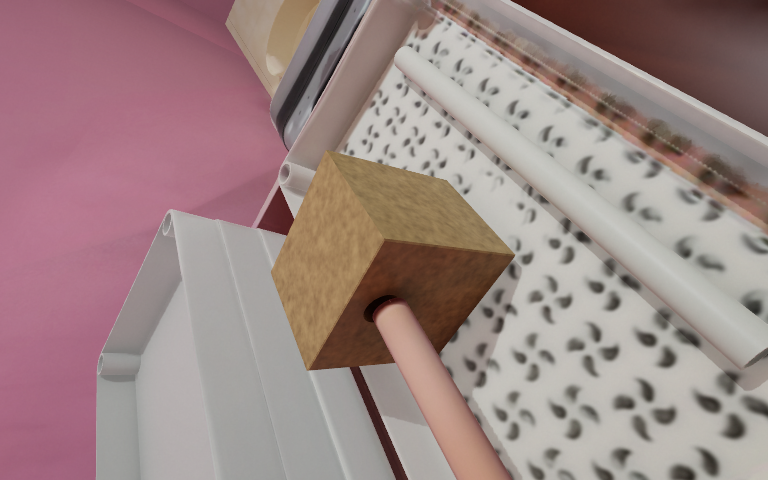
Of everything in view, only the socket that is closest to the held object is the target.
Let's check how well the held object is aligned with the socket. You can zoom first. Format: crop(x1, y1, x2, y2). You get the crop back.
crop(300, 240, 500, 440)
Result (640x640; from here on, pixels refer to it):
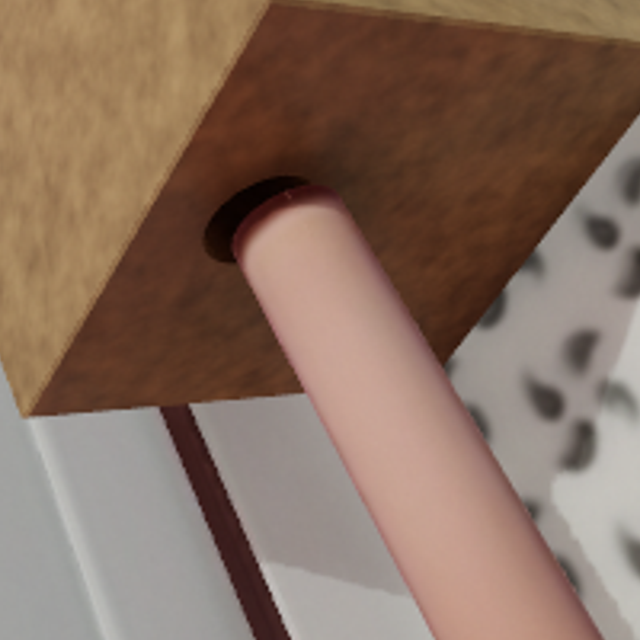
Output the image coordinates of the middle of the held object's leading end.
(287,225)
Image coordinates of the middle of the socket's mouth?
(261,220)
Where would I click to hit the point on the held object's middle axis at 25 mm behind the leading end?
(378,388)
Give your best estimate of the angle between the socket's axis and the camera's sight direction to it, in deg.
57
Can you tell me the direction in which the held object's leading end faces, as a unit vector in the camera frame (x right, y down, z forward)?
[-0.42, -0.67, 0.62]
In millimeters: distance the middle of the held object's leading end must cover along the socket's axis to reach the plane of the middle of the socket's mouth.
2.6 mm
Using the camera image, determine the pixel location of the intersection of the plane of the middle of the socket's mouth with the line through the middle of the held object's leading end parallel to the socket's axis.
(278,210)
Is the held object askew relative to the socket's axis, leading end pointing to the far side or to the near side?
near side
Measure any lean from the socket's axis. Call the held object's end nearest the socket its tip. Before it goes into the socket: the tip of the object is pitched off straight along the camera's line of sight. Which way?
Toward the lens
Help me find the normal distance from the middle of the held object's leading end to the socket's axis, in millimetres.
2.6
